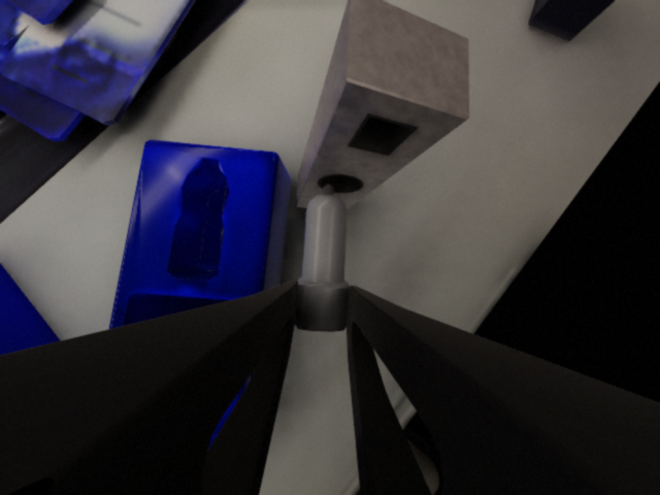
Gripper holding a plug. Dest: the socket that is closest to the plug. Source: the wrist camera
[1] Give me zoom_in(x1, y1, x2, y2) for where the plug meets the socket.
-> zoom_in(240, 120, 450, 330)
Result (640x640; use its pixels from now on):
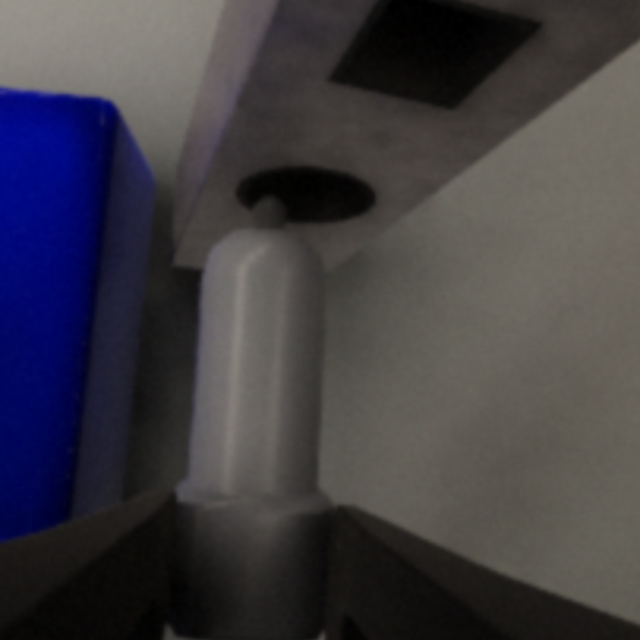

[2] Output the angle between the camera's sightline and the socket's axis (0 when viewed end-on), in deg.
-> 67°

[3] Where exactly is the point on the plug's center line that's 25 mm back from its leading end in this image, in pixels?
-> [260, 368]

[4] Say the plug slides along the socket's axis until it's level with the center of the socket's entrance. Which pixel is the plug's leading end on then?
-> [271, 175]

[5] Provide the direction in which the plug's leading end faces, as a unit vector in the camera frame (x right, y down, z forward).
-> [0.06, -1.00, 0.02]

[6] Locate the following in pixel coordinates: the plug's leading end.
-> [270, 197]

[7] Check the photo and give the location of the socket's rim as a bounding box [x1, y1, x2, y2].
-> [245, 171, 366, 220]

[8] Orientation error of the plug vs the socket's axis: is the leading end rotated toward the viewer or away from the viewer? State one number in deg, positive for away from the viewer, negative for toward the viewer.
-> -5

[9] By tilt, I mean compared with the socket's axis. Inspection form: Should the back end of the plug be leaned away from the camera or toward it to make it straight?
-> The back end should be leaned 5° toward the camera.

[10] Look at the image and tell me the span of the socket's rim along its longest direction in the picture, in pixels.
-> 121 px

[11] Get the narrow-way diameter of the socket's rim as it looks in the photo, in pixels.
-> 49 px

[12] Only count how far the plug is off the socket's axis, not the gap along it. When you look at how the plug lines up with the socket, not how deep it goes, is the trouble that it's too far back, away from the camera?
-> No

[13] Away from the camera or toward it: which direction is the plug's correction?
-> Away from the camera.

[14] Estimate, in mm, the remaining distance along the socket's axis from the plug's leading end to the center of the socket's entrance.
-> 3.4 mm
